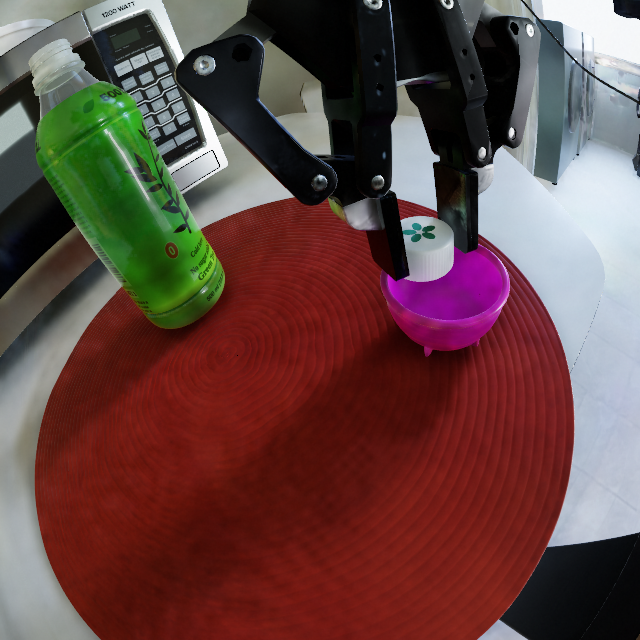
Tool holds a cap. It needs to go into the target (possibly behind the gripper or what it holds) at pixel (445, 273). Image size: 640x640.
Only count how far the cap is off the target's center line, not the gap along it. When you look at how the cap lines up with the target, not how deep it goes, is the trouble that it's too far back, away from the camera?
Yes

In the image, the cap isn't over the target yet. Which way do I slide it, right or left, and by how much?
Right, 11.0 mm

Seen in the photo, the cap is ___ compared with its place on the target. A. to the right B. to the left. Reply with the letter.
B
